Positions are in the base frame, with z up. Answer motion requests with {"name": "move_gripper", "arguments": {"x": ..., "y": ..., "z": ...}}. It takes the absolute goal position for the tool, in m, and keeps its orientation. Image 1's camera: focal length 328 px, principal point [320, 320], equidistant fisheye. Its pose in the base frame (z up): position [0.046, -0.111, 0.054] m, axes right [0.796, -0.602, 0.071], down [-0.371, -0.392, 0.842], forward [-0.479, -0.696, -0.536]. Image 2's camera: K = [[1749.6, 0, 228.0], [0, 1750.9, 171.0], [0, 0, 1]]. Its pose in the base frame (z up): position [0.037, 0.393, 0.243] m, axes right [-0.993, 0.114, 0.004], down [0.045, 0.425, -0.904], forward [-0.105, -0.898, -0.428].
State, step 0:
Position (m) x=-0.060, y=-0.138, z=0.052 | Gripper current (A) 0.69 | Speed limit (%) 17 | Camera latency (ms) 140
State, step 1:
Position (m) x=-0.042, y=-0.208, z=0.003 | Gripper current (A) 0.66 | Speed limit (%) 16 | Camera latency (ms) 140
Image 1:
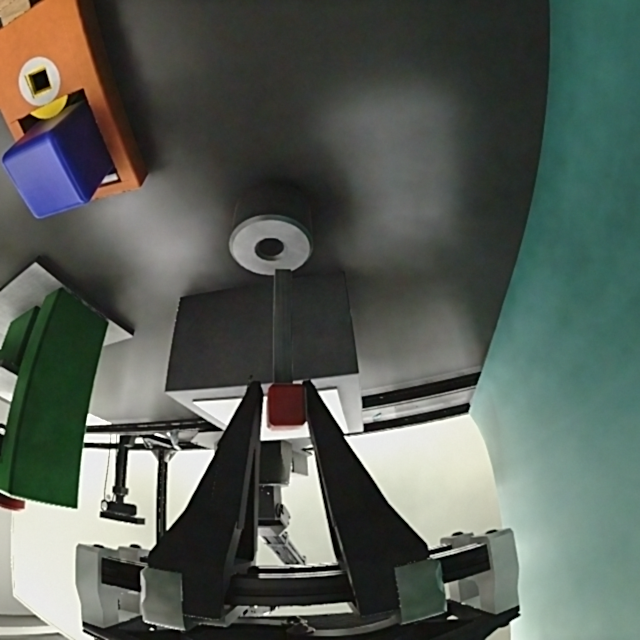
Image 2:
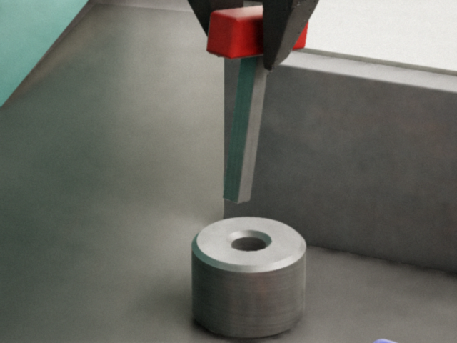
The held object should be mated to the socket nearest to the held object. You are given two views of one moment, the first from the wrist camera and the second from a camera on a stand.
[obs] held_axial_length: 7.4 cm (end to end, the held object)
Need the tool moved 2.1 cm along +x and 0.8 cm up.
{"name": "move_gripper", "arguments": {"x": -0.021, "y": -0.208, "z": 0.011}}
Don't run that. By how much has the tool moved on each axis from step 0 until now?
x=0.018, y=-0.070, z=-0.049
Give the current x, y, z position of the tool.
x=-0.042, y=-0.208, z=0.003
